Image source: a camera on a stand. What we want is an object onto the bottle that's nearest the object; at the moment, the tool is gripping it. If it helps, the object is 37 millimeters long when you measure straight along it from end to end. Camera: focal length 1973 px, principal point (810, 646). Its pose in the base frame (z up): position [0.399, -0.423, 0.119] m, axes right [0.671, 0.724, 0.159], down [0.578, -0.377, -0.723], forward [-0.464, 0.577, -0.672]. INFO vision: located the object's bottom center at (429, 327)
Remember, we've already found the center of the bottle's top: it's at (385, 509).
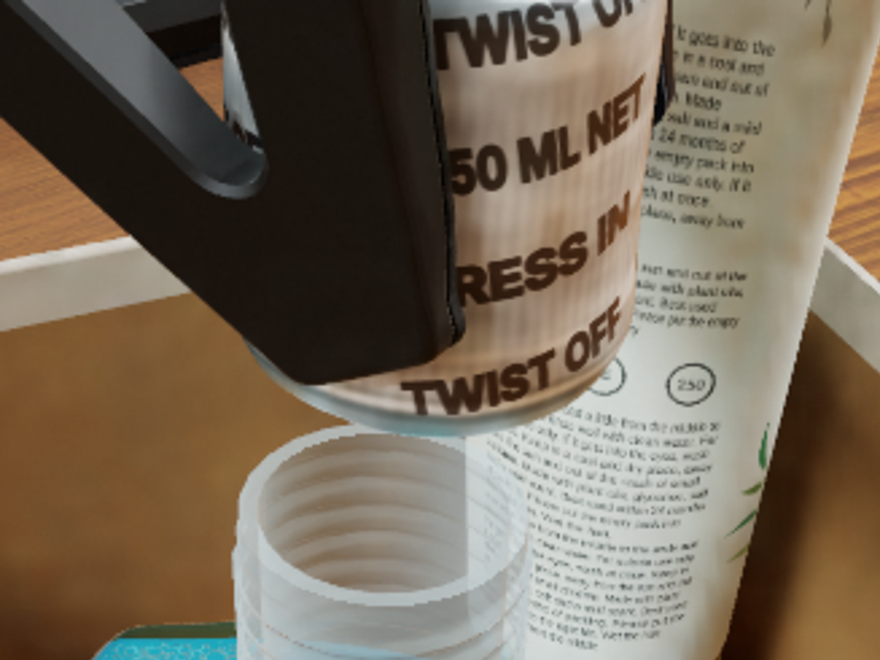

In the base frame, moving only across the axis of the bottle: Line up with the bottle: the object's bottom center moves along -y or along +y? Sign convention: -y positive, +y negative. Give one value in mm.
8.5
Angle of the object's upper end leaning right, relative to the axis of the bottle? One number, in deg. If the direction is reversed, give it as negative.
1
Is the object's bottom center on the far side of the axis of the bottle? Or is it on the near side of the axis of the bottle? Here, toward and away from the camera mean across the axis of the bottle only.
far side
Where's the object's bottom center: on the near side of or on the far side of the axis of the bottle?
far side
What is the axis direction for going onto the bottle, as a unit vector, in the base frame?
[0.00, 0.00, -1.00]
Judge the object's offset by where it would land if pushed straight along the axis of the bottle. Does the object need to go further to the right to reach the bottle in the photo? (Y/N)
N
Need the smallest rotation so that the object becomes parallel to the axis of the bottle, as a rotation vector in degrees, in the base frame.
[0, -1, 0]
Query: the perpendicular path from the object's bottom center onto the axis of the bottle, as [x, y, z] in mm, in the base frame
[6.4, -8.5, 0.0]
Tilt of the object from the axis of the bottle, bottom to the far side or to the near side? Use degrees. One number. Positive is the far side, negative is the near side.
1
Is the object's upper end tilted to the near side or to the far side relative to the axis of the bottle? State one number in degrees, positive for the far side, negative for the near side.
-1
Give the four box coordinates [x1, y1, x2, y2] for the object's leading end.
[233, 222, 616, 446]
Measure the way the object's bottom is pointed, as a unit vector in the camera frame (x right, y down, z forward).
[-0.18, 0.71, 0.68]
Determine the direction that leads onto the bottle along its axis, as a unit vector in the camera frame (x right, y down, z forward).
[-0.16, 0.72, 0.67]
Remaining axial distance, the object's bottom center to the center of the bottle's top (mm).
11.3 mm
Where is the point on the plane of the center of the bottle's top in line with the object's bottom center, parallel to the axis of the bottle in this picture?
(425, 436)
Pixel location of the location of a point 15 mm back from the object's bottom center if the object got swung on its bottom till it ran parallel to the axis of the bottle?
(435, 166)
